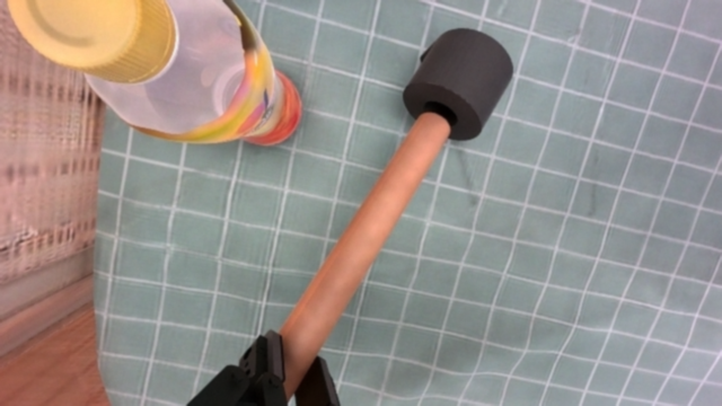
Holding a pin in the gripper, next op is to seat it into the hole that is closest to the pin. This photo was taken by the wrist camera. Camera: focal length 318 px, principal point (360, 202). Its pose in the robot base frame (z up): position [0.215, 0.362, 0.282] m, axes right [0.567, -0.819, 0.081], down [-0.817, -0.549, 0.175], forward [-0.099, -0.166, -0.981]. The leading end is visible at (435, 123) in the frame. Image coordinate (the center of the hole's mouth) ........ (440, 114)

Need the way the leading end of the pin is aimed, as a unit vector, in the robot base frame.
[0.92, -0.04, -0.39]
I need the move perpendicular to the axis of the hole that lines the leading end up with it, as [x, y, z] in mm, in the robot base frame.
[0.0, 0.7, -0.1]
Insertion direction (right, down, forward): [0.53, -0.83, 0.16]
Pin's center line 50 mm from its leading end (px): (403, 175)
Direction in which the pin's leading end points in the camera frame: [0.52, -0.80, 0.30]
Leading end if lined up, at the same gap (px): (434, 122)
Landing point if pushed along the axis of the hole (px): (440, 114)
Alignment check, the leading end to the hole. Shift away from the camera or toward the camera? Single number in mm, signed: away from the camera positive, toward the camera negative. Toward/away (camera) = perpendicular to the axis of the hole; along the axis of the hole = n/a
0
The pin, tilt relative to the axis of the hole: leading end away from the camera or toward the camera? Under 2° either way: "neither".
Away
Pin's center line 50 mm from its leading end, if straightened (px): (401, 178)
